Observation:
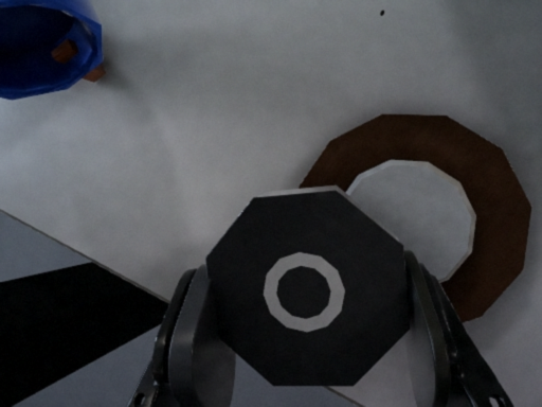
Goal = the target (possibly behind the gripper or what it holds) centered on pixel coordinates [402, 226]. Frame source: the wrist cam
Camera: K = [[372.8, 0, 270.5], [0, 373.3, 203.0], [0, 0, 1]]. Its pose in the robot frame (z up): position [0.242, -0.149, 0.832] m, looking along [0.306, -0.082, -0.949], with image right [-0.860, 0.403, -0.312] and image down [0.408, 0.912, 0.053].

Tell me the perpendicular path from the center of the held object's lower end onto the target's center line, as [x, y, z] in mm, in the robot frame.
[-36.4, -0.4, 0.0]

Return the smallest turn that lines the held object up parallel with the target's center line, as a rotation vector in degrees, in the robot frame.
[6, 6, 0]

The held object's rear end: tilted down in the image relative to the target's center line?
yes

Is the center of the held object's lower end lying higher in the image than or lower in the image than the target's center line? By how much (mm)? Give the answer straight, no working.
lower, 15.8 mm

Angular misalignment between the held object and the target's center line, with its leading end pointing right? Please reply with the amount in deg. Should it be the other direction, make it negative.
-8

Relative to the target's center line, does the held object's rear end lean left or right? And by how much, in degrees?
right, 8°
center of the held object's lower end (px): (309, 267)
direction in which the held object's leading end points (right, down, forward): [0.17, -0.10, 0.98]
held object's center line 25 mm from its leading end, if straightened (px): (292, 284)
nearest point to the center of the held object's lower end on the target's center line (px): (402, 229)
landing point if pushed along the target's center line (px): (313, 263)
